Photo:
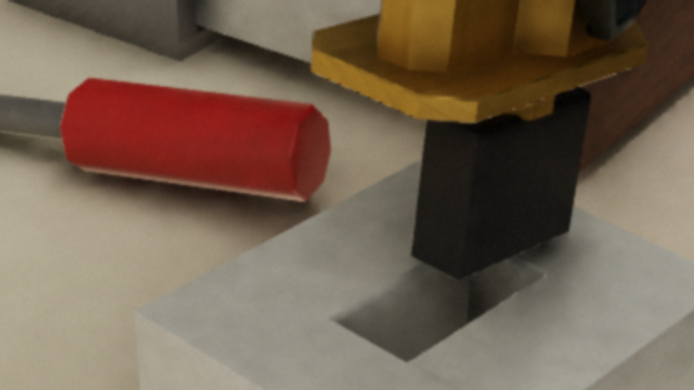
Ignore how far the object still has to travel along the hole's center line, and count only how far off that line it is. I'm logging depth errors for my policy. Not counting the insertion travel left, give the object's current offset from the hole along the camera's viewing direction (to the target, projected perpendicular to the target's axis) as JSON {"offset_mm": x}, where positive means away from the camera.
{"offset_mm": 7.8}
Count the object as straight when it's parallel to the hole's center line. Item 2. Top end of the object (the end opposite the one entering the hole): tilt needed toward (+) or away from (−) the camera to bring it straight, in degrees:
6°
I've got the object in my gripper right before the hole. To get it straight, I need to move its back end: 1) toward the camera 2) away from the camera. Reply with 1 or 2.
1
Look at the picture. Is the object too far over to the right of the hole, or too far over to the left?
right
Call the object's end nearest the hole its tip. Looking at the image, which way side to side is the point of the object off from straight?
Left
